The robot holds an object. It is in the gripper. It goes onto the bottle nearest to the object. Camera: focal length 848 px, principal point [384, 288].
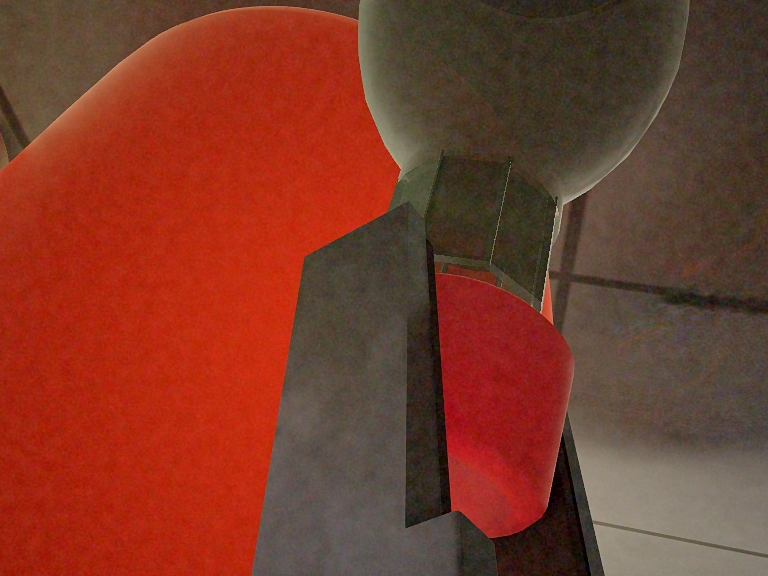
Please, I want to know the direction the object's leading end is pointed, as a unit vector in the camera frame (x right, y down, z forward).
[0.29, -0.77, 0.57]

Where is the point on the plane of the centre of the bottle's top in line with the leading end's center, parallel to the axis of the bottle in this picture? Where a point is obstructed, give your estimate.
[466, 314]

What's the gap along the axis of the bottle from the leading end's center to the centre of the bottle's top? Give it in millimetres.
4.1 mm

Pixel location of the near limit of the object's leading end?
[477, 271]

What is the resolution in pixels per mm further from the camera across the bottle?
4.1

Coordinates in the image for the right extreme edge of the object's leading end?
[570, 369]

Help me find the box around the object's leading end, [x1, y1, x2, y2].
[356, 265, 572, 398]

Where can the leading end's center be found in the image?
[461, 338]

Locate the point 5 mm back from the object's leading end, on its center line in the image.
[452, 367]
